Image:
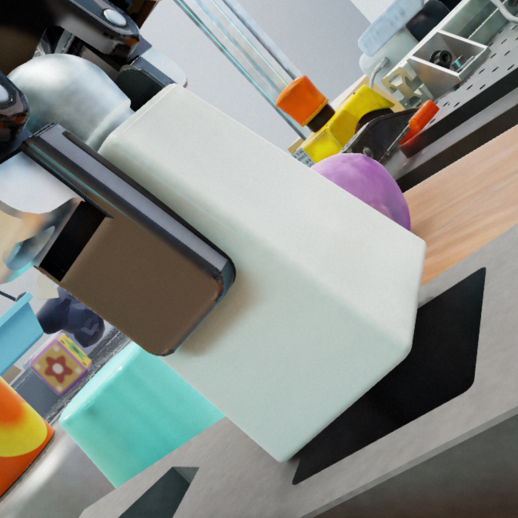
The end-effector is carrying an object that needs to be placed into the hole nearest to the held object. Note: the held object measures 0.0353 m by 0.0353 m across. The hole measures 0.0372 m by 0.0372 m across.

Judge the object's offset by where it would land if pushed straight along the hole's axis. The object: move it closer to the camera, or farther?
Closer
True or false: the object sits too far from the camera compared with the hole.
True
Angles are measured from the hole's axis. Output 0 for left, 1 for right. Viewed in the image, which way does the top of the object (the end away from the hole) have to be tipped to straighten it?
1
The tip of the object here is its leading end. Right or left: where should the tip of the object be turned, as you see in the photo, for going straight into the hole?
left
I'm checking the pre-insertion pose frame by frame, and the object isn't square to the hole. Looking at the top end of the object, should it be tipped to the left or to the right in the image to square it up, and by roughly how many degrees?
To the right, about 10°
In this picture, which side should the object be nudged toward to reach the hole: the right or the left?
It should be nudged toward the right.
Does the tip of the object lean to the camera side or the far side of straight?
It leans to the camera side, by 2°.
